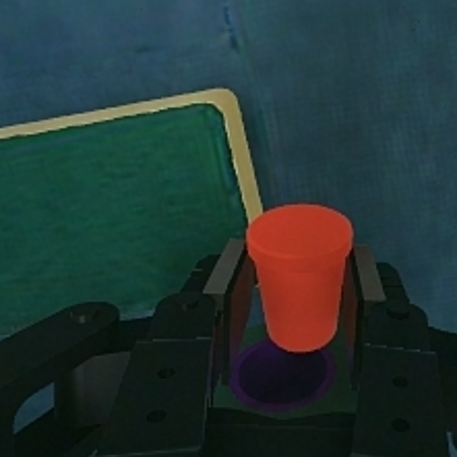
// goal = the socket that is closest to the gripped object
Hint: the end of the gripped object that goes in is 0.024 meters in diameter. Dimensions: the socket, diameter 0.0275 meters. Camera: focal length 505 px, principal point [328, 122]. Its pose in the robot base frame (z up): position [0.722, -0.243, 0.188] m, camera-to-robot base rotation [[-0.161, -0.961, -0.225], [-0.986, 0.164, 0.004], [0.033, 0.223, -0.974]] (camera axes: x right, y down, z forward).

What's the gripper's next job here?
Swing the gripped object's back end 5° away from the viewer, pivoting on its leading end. Shift the gripped object 7 mm to the left and 2 mm away from the viewer. Then slide it straight in.

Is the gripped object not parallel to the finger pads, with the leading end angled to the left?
no

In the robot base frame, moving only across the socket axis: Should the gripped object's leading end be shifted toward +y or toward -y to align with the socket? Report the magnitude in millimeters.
+y, 7 mm

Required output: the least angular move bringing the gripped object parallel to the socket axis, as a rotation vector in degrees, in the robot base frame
[1, 5, 1]

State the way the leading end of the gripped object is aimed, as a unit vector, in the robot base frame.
[-0.98, 0.15, -0.09]
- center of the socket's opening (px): [282, 369]
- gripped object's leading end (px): [302, 328]
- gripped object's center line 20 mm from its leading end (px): [300, 270]
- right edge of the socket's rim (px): [327, 365]
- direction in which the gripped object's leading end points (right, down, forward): [0.01, 0.95, 0.31]
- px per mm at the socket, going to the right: 3.3
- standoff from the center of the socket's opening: 15 mm
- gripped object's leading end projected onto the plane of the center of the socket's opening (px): [304, 372]
